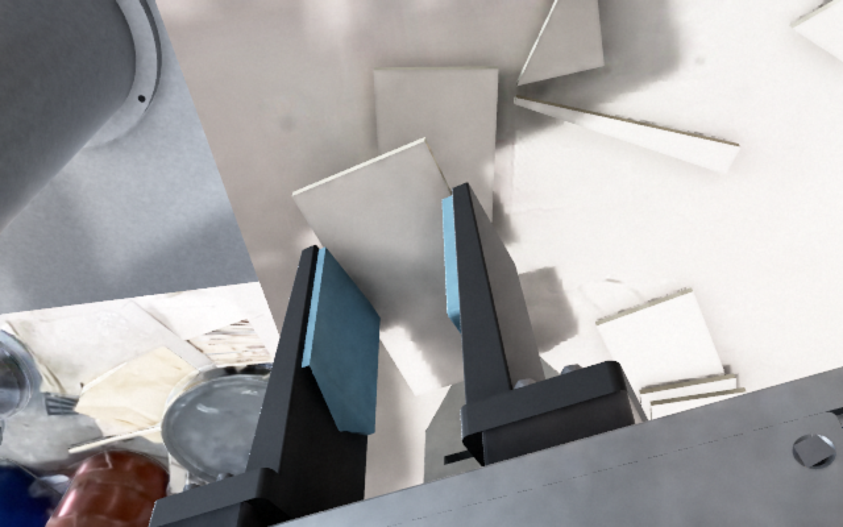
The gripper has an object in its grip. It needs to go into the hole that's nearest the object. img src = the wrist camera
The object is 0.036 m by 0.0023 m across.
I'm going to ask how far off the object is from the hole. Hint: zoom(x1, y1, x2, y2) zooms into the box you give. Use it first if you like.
zoom(190, 67, 650, 527)
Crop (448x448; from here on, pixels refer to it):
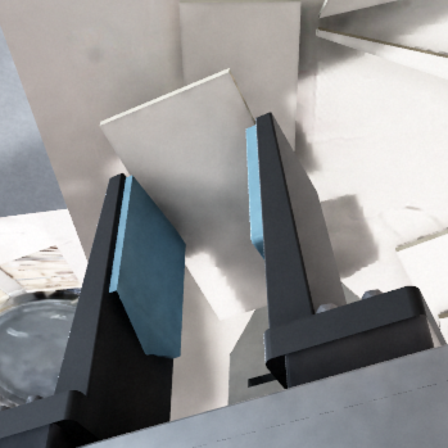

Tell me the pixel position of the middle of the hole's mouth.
(303, 368)

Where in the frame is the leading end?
(275, 300)

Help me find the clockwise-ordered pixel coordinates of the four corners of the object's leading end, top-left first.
(220, 315), (332, 279), (333, 284), (220, 320)

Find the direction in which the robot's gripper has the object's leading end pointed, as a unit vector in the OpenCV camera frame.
[0.42, 0.77, 0.48]

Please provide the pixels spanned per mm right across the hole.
3.2

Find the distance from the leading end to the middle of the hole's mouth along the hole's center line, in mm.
25

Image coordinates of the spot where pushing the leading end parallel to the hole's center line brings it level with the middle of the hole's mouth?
(305, 355)

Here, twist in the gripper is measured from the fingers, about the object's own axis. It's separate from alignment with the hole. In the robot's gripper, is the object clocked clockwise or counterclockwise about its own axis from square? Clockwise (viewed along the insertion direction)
Counterclockwise

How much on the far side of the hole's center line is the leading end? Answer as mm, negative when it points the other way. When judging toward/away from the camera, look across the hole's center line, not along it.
4

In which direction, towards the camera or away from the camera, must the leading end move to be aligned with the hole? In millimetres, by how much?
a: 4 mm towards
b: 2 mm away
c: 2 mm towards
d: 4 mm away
a

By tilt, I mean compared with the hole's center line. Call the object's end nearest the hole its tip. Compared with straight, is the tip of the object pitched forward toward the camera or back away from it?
The tip is pitched forward toward the camera.

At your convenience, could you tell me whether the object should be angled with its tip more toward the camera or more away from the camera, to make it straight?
Away
